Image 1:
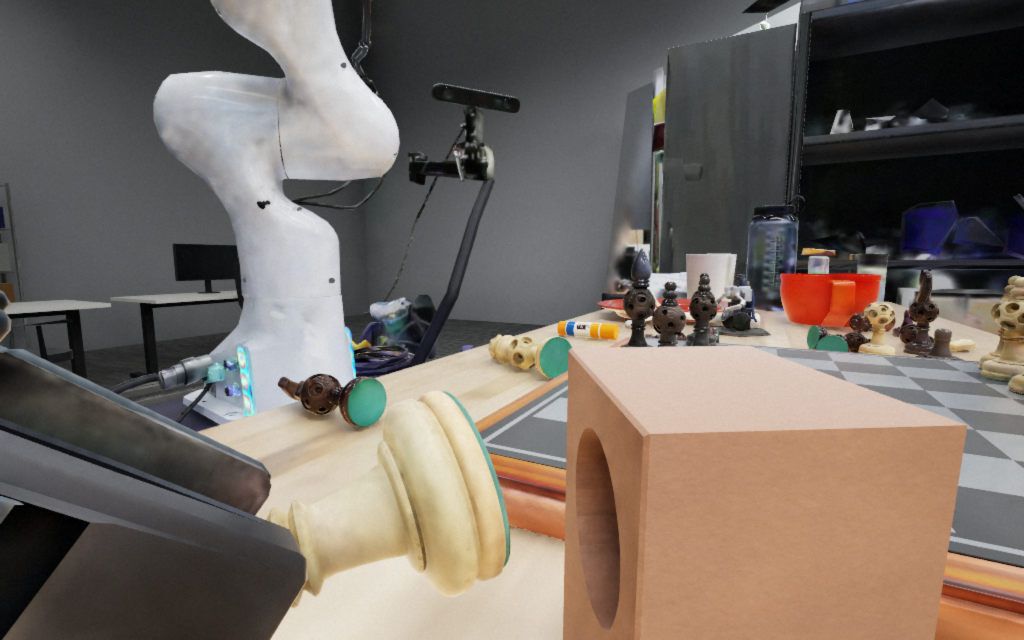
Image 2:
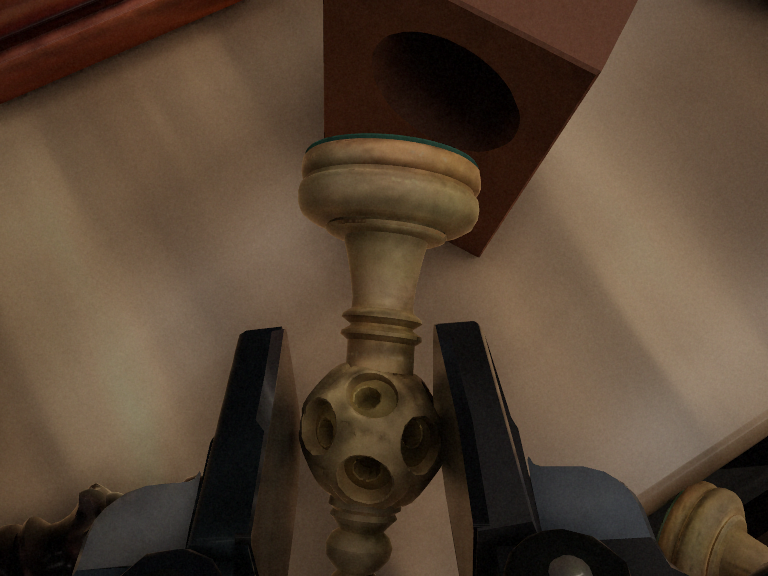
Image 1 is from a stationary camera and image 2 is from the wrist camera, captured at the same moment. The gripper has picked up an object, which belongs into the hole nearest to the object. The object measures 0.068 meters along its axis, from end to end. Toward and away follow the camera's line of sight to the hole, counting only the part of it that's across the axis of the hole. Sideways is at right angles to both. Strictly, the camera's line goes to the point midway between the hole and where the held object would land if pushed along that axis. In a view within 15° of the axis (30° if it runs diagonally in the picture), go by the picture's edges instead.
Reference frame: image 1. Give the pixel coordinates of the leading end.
[470, 476]
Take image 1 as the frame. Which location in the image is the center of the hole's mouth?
[593, 521]
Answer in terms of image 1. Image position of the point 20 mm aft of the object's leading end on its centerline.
[339, 531]
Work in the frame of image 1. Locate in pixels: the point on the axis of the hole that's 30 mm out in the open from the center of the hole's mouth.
[405, 529]
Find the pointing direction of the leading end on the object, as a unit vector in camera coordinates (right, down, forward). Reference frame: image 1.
[0.87, -0.23, 0.44]
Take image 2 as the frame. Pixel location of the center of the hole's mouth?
[442, 96]
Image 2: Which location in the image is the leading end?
[391, 162]
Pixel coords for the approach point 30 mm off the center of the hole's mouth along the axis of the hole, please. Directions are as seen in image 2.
[359, 236]
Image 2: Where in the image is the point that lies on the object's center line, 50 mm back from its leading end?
[364, 491]
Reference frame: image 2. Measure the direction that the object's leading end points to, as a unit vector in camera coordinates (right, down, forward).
[0.08, -0.99, 0.12]
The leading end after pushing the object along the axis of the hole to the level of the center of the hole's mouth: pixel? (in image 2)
[448, 68]
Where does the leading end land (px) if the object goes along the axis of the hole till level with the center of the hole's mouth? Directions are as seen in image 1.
[594, 472]
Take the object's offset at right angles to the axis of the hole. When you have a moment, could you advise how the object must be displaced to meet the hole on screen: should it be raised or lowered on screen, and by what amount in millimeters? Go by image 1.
Lowered, 7.3 mm
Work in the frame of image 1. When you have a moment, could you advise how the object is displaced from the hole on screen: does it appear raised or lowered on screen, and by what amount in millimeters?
Raised, 7.3 mm
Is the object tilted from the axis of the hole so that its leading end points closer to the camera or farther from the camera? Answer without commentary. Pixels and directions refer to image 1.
farther
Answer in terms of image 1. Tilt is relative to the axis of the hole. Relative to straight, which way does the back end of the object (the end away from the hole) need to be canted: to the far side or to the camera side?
Far side
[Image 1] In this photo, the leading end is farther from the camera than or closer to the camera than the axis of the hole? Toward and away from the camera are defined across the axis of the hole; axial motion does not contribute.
closer
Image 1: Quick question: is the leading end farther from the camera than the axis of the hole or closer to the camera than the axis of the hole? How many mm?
closer, 3.7 mm
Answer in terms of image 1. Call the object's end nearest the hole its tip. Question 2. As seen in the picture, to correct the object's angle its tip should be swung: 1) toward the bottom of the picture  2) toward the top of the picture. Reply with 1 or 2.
1
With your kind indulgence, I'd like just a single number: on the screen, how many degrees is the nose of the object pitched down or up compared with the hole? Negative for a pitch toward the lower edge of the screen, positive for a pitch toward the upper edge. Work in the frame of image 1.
+20°
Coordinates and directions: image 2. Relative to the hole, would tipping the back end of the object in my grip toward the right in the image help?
No
